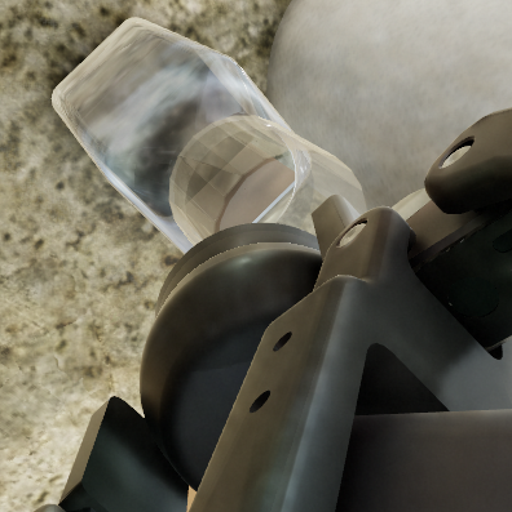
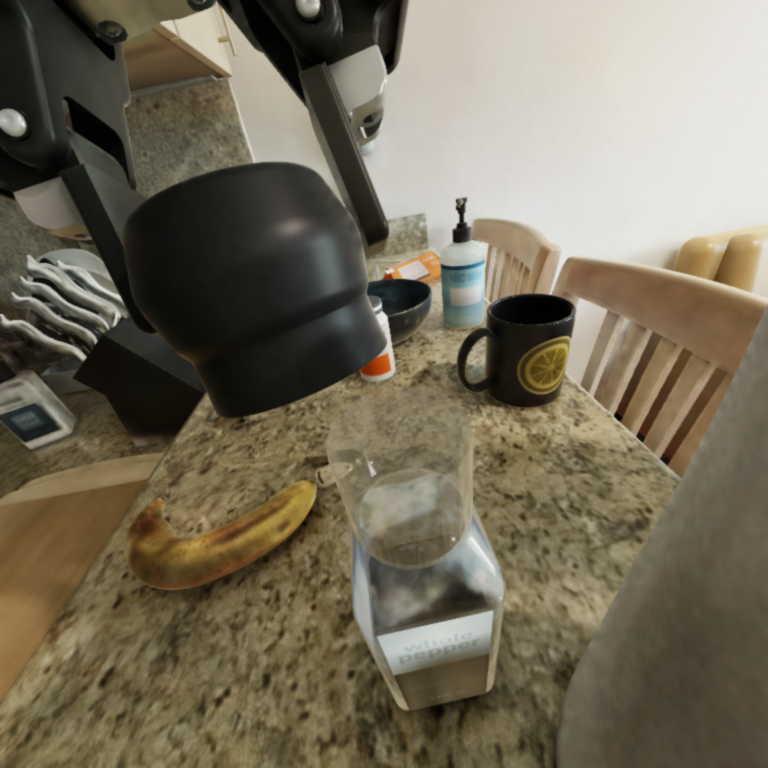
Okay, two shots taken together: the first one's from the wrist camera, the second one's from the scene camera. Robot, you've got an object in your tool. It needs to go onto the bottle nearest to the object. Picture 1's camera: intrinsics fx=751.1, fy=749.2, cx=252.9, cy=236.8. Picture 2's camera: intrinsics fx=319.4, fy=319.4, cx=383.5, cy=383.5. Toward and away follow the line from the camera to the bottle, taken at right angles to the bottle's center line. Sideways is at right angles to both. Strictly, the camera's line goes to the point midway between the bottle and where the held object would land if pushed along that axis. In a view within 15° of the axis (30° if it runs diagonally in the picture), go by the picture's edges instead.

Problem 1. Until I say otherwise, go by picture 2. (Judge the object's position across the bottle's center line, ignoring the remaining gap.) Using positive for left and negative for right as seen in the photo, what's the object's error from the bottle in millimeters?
+21.1 mm

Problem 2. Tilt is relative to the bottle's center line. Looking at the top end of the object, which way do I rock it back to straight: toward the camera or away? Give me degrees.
Toward the camera, 15°

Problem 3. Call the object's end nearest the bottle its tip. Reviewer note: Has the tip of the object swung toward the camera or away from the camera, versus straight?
The tip has swung 15° toward the camera.

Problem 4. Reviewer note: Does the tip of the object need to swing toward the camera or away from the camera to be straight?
The tip needs to swing 15° away from the camera.

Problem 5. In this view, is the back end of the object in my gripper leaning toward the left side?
Yes

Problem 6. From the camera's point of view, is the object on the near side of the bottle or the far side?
The far side.

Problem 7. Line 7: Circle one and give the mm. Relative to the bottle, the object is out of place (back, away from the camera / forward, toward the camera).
Back, away from the camera, 6.9 mm

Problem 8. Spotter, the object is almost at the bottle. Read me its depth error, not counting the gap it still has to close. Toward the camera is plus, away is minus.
-6.9 mm
